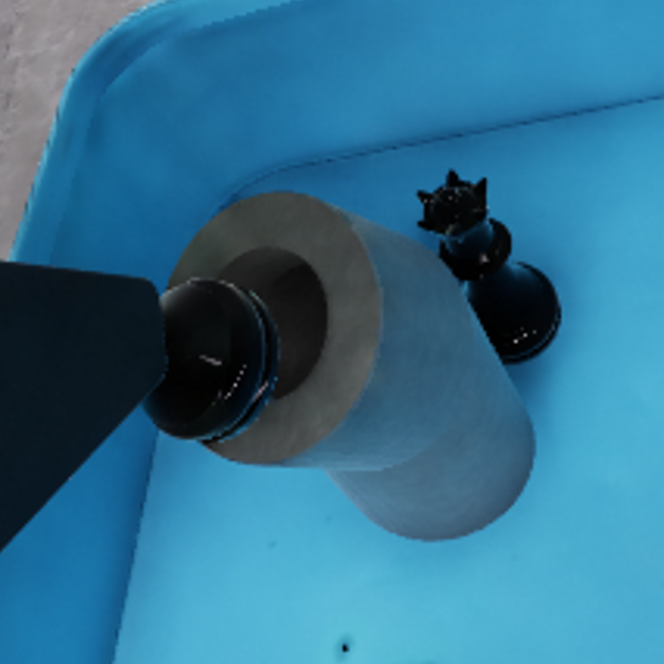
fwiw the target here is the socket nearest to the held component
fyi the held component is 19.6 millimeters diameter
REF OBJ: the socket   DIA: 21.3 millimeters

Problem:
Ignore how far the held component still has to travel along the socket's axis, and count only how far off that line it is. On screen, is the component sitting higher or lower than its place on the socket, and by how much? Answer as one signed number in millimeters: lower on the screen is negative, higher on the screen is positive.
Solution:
-5.9 mm
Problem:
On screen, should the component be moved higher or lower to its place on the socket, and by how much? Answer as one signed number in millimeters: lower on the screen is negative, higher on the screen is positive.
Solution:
+5.9 mm
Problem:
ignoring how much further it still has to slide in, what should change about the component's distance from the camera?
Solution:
make it farther
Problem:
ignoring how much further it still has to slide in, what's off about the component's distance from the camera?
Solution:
it's too close
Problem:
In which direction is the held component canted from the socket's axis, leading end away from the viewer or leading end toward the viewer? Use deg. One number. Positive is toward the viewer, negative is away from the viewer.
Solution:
8
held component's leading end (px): (223, 363)
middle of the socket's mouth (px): (261, 323)
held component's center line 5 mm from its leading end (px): (194, 357)
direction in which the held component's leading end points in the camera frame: [0.65, 0.25, 0.72]
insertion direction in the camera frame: [0.54, 0.23, 0.81]
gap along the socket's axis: 10.6 mm
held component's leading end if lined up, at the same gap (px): (212, 312)
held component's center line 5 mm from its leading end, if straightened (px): (198, 359)
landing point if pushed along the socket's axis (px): (272, 372)
